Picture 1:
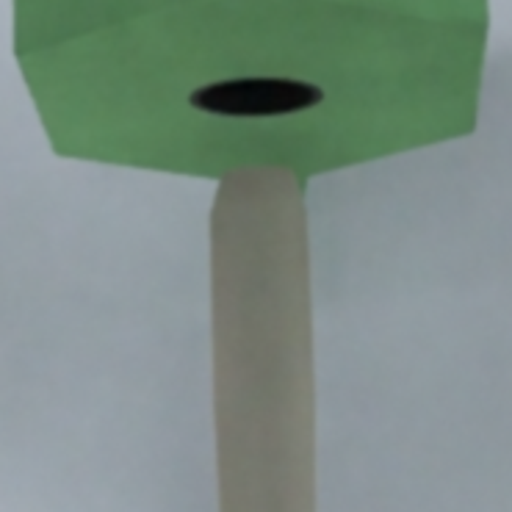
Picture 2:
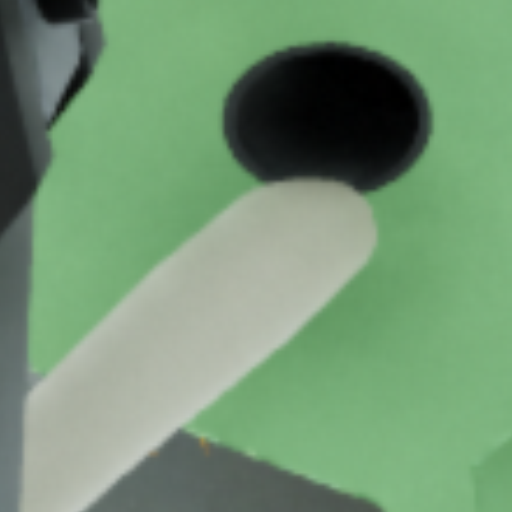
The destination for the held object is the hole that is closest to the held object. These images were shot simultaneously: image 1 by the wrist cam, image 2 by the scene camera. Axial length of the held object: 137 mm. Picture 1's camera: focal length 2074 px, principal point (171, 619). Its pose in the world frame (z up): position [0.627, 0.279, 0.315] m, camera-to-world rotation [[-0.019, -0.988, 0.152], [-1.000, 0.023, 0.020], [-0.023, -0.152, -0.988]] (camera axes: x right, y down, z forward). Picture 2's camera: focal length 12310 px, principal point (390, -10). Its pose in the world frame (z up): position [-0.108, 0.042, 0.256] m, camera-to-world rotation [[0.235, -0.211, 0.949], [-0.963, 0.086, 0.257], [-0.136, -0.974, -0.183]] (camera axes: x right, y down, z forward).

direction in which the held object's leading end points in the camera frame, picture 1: [-0.02, -0.99, 0.16]
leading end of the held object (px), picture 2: (317, 217)
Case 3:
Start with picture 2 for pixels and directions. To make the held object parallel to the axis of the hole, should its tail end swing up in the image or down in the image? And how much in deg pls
down, 0.7°
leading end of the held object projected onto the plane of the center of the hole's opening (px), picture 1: (255, 116)
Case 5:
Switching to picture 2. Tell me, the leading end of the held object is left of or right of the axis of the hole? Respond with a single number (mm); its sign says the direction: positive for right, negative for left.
0.8
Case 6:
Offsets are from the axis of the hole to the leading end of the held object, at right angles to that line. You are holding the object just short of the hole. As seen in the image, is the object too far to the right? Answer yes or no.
Yes
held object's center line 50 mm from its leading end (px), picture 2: (140, 379)
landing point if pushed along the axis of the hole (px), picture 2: (338, 197)
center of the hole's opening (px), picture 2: (326, 120)
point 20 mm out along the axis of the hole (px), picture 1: (260, 264)
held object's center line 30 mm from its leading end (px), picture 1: (264, 414)
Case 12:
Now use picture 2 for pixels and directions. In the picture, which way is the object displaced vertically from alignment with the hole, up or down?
Down
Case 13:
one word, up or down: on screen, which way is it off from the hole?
down
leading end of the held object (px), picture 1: (256, 166)
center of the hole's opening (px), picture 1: (256, 97)
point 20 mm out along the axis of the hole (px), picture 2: (258, 184)
